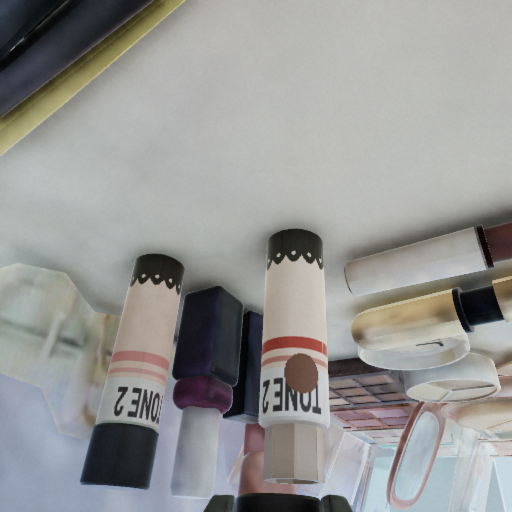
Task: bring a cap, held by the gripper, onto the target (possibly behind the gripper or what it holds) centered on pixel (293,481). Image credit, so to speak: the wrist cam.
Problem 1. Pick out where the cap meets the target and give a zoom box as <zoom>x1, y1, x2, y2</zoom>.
<zoom>160, 352, 320, 512</zoom>
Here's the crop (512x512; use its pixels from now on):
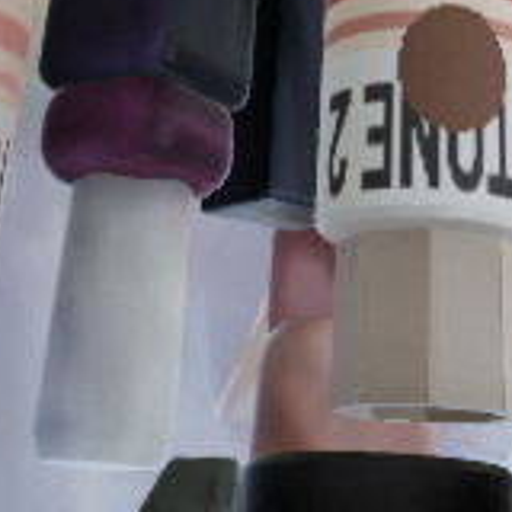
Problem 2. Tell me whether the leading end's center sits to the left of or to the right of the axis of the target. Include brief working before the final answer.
Leading end at x=380, y=466, target at x=428, y=415
Gap along the axis ≈ 4.0 mm
Pushed straight on, it lands at x=381, y=403
Its miss has a component of 47.2 px left
Scale that way ≈ 13.29 px/mm
Offset = 47.2 / 13.29 = 3.6 mm
So: left
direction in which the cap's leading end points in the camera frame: [0.04, -0.82, 0.57]
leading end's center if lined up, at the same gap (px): x=428, y=475
